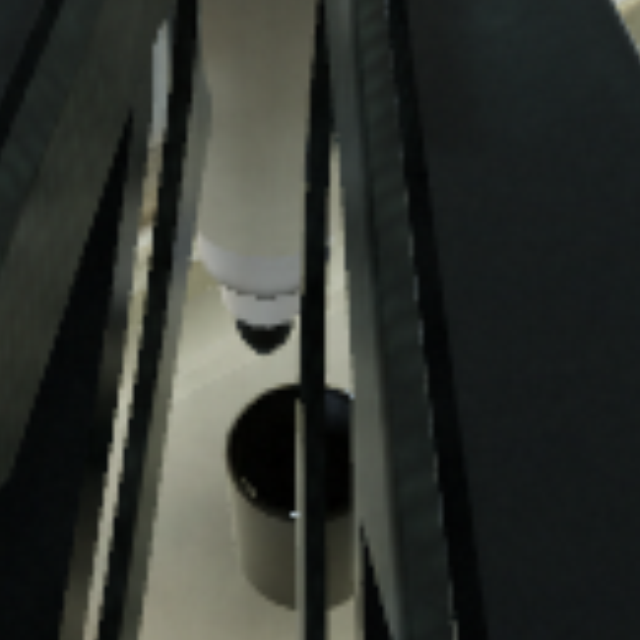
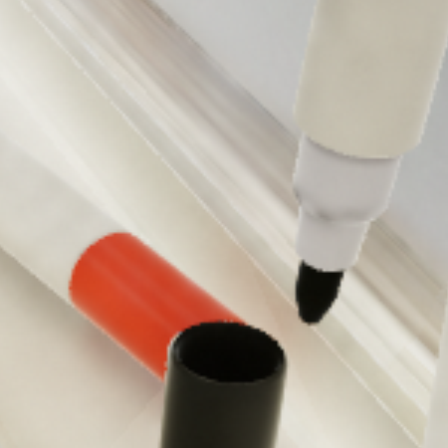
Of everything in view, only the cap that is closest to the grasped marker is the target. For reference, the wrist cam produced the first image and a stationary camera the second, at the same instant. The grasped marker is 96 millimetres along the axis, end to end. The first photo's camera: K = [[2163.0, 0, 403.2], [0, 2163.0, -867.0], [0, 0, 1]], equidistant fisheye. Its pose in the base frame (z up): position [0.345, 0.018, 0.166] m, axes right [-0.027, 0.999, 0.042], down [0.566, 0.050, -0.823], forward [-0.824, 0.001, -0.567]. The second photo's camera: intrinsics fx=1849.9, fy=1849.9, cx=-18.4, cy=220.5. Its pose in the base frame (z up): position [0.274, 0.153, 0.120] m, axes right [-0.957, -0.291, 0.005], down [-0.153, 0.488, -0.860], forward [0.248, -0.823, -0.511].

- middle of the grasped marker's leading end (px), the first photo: (264, 346)
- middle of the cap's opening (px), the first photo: (306, 450)
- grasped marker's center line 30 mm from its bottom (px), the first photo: (265, 91)
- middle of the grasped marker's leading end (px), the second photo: (308, 322)
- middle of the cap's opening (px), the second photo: (228, 352)
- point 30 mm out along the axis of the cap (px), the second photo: (255, 48)
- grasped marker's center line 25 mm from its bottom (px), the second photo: (368, 75)
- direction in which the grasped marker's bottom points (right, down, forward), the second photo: [-0.10, 0.84, 0.54]
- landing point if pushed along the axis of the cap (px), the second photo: (306, 346)
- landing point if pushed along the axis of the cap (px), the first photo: (265, 360)
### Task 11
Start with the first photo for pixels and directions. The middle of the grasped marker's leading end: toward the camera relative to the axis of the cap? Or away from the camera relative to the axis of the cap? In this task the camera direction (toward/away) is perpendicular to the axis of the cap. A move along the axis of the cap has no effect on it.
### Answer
away
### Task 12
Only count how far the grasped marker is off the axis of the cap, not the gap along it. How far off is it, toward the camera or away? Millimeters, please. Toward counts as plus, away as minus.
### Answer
-6.7 mm
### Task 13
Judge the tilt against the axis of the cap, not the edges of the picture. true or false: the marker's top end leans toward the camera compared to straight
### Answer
false
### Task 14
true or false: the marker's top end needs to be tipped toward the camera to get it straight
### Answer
true
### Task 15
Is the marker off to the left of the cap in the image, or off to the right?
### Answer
It's off to the left.
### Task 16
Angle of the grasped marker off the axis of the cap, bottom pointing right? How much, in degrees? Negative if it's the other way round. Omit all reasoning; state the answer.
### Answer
-1
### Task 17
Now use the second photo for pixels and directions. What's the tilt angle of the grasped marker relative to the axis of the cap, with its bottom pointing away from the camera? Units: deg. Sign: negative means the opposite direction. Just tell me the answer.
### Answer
1
